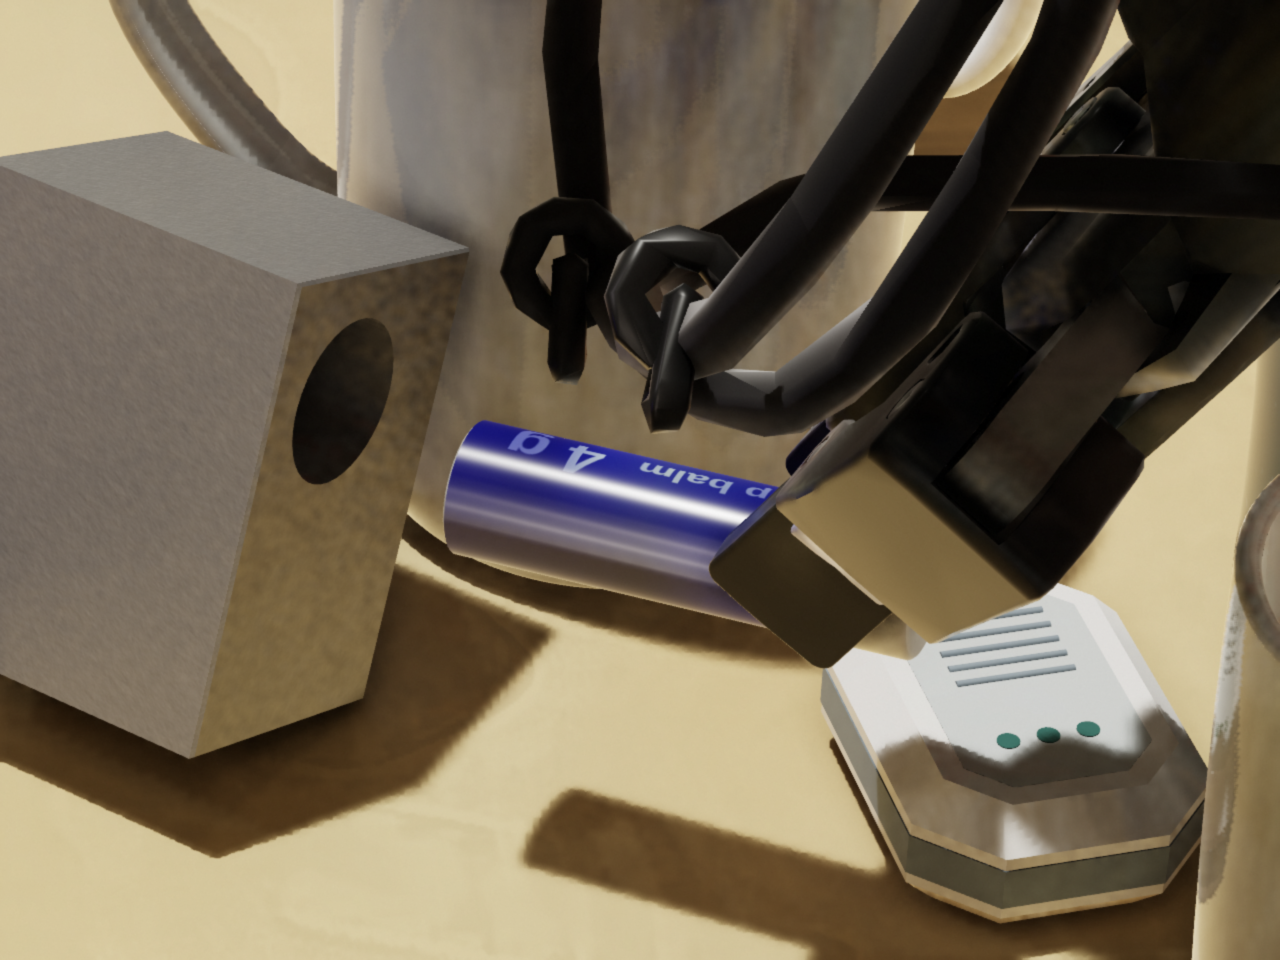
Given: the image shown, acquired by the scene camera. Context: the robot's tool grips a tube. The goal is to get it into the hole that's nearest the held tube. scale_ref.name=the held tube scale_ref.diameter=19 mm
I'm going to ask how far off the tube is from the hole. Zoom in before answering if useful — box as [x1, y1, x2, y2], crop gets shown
[140, 140, 850, 850]
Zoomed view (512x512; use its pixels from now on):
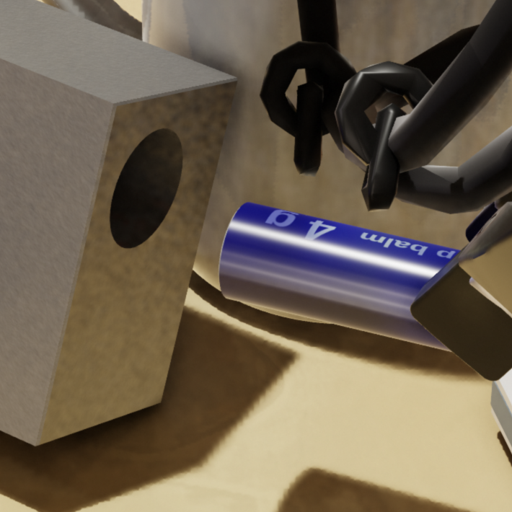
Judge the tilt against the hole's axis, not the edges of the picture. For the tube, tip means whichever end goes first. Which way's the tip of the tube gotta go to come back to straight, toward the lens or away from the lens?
Away
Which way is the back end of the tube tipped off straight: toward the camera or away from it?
The back end is tipped away from the camera.
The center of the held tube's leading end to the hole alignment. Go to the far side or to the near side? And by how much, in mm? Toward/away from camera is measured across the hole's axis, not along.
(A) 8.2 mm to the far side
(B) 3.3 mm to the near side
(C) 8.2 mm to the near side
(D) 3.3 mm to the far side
D
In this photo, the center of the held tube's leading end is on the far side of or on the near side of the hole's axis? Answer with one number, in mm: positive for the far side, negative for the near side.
-3.3
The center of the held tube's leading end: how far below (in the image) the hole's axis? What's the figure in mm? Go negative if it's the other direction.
4.4
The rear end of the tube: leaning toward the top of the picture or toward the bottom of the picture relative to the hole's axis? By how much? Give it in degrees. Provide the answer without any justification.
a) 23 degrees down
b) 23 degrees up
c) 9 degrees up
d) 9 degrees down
c
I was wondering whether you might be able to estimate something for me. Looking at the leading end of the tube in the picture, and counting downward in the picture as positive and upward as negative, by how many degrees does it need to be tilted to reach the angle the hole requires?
-9°
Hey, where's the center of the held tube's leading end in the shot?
[236, 249]
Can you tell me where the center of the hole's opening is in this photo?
[146, 188]
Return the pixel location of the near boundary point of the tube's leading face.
[221, 242]
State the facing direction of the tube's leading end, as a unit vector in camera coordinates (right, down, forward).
[-0.93, -0.21, 0.30]
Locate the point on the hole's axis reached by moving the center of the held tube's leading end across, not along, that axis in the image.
[252, 231]
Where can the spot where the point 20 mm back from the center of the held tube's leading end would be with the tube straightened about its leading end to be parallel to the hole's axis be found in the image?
[324, 285]
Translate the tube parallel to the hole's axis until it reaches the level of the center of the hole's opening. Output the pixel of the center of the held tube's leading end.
[130, 206]
